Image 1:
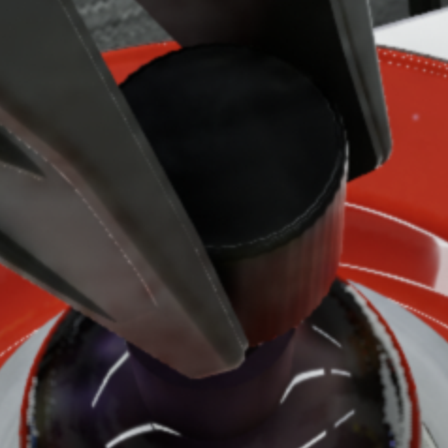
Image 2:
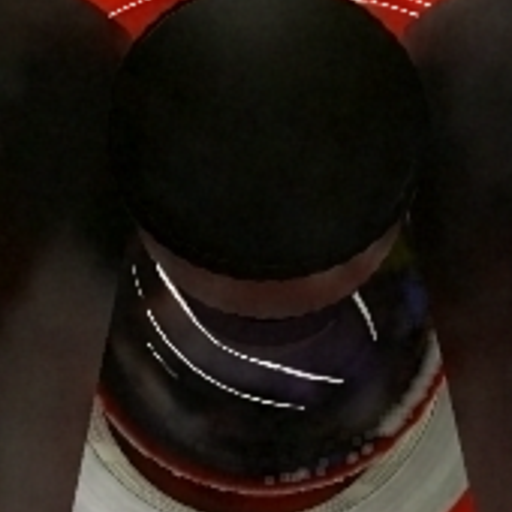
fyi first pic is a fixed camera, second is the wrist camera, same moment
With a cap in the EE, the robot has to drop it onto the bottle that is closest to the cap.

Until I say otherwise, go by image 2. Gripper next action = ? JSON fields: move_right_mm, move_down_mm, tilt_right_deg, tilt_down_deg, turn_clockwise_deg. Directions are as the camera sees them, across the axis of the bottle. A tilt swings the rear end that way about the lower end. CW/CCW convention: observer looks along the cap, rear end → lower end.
{"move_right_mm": 0.0, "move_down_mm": 2.8, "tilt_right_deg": 1, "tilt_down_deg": 0, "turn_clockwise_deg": 0}
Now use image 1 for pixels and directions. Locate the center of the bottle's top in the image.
[207, 307]
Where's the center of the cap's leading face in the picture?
[221, 243]
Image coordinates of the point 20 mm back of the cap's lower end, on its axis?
[218, 147]
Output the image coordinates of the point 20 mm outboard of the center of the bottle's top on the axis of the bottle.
[201, 228]
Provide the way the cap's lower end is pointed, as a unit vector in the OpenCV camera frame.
[0.06, 0.48, 0.87]
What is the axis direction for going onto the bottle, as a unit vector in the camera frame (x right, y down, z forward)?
[0.07, 0.48, 0.88]
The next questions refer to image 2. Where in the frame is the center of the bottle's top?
[267, 252]
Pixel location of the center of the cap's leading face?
[269, 185]
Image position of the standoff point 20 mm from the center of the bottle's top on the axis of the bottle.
[269, 210]
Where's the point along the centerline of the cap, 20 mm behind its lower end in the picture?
[268, 116]
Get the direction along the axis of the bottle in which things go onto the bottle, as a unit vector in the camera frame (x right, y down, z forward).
[0.03, 0.39, 0.92]
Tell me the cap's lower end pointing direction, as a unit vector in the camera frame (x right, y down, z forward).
[0.04, 0.39, 0.92]
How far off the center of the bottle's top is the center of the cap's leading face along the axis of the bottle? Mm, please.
19.2 mm
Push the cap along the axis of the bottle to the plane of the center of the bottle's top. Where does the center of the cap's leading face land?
[267, 229]
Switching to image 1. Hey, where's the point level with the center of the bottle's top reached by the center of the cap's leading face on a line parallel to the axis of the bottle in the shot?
[226, 318]
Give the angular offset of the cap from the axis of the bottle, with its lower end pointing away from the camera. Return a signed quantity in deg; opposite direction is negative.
-0.4
